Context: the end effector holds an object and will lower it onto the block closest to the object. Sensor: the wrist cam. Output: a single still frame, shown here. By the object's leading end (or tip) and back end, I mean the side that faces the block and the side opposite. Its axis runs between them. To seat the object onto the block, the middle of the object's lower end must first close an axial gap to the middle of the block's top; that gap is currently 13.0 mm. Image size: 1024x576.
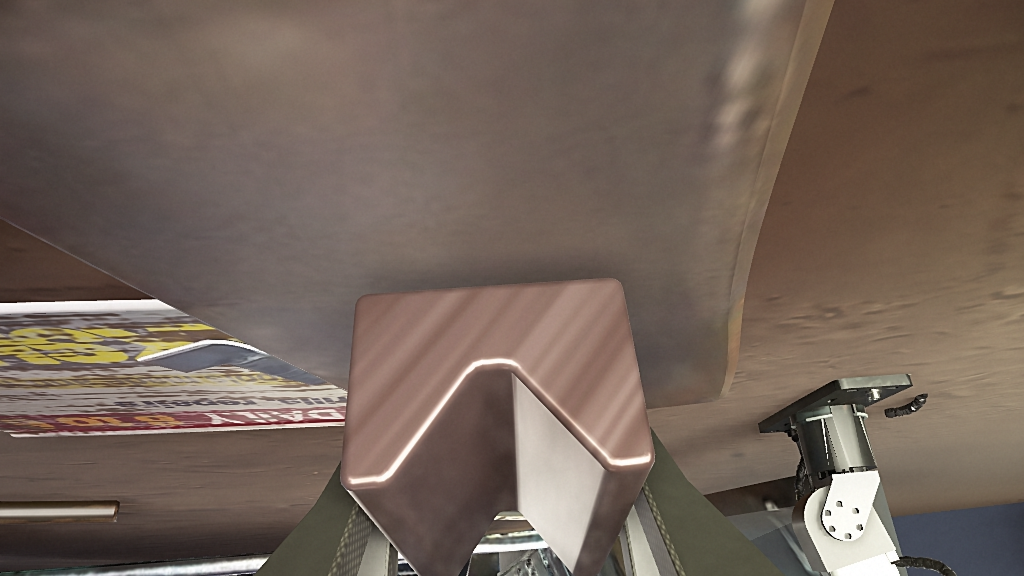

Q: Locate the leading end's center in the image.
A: (499, 391)

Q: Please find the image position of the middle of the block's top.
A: (502, 332)

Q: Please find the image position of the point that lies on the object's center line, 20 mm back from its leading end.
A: (503, 466)

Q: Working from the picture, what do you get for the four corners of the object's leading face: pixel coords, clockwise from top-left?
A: (355, 291), (620, 274), (584, 450), (426, 461)

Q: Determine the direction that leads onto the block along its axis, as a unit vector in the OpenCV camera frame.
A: [-0.06, -0.91, 0.40]

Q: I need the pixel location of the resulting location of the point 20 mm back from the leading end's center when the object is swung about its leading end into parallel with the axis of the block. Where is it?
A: (503, 470)

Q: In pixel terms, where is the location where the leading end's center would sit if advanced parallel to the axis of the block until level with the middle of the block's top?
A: (496, 343)

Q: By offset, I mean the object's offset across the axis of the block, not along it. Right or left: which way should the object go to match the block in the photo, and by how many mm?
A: Right, 1.6 mm

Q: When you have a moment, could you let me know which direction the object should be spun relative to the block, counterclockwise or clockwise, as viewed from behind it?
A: Counterclockwise

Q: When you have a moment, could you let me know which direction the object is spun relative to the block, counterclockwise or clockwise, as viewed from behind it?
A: Clockwise

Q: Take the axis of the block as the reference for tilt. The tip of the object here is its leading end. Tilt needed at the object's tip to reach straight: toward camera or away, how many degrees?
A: Toward, 10°

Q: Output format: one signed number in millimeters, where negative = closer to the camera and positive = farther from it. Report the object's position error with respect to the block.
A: 8.8

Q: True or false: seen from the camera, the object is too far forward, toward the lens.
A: False

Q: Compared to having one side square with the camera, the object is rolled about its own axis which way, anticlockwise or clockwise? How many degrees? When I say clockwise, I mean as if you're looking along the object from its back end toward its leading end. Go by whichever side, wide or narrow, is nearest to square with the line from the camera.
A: 1 degree anticlockwise
